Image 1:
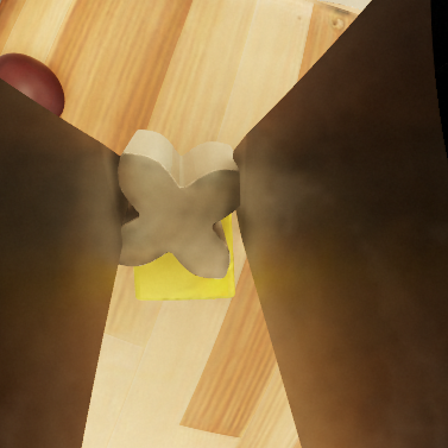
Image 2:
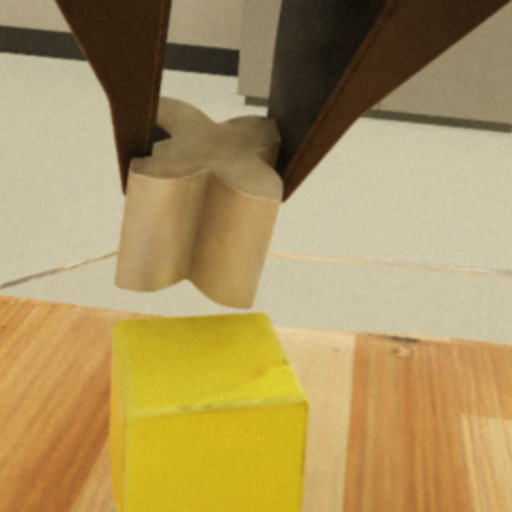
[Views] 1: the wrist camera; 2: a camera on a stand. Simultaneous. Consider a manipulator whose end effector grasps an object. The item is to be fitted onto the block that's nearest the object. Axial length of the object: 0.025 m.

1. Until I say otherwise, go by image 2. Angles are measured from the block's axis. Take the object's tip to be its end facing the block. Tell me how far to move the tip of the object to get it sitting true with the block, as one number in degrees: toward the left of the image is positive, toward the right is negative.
-7°
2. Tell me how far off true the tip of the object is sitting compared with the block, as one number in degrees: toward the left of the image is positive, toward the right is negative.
7°
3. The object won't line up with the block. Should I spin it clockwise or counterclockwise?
Spin it 13° counterclockwise.
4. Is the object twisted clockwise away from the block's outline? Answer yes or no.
Yes
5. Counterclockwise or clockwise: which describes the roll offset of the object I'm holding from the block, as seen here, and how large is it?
Clockwise, 13°.
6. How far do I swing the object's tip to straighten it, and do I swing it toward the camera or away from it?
18°, toward the camera
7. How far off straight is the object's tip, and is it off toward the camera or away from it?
18°, away from the camera
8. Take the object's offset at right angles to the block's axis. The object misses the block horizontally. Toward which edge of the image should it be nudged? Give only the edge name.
right
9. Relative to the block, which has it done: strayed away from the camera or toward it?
away
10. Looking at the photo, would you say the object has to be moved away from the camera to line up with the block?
No
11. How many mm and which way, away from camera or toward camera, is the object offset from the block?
19.8 mm away from the camera.
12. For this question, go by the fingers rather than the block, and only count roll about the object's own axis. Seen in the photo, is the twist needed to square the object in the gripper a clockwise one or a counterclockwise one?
It's a counterclockwise twist.
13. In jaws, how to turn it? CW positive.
-13°
